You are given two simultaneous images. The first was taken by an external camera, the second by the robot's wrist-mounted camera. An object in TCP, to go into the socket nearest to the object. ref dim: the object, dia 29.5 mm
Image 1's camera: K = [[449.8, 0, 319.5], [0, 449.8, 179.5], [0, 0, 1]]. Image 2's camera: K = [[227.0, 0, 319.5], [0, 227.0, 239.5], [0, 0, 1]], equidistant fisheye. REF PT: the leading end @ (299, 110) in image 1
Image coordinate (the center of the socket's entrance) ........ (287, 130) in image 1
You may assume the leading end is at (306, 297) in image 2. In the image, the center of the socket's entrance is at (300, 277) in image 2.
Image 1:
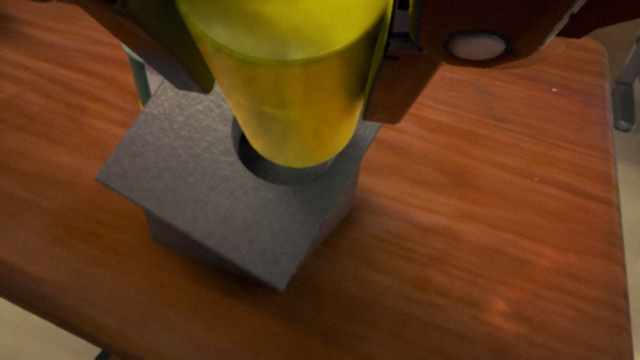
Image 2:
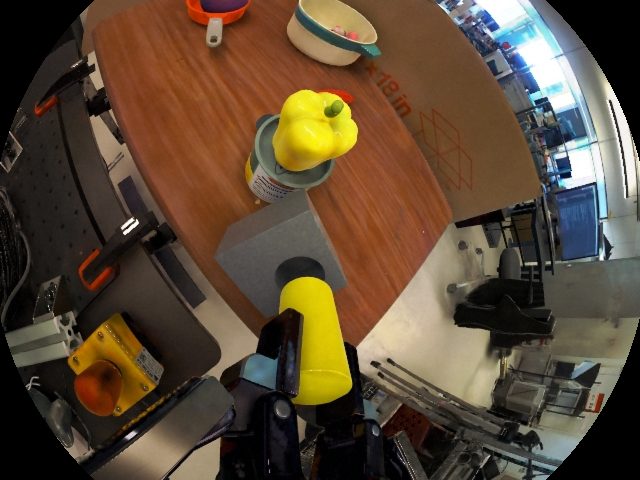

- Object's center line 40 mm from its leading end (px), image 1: (292, 29)
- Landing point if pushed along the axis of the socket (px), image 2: (304, 278)

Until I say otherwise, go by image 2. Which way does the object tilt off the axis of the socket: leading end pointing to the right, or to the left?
Right

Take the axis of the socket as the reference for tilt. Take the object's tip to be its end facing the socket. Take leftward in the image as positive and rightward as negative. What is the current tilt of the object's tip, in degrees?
-2°
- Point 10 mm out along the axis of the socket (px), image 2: (301, 288)
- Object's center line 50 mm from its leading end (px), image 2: (312, 373)

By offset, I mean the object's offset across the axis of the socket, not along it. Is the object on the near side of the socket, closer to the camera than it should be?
No

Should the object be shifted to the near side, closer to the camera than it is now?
Yes
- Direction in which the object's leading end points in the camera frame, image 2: [-0.09, -0.41, 0.91]
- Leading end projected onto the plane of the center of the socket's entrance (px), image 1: (295, 128)

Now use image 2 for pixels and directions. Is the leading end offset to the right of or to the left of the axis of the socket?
Right
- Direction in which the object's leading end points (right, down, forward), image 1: [-0.02, 0.18, 0.98]

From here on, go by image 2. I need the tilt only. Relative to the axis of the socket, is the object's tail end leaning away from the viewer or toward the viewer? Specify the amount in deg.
Toward, 6°

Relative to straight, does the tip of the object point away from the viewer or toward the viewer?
away
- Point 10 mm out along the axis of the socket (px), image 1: (288, 122)

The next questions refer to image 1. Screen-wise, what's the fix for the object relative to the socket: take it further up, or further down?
Take it further down on the screen.
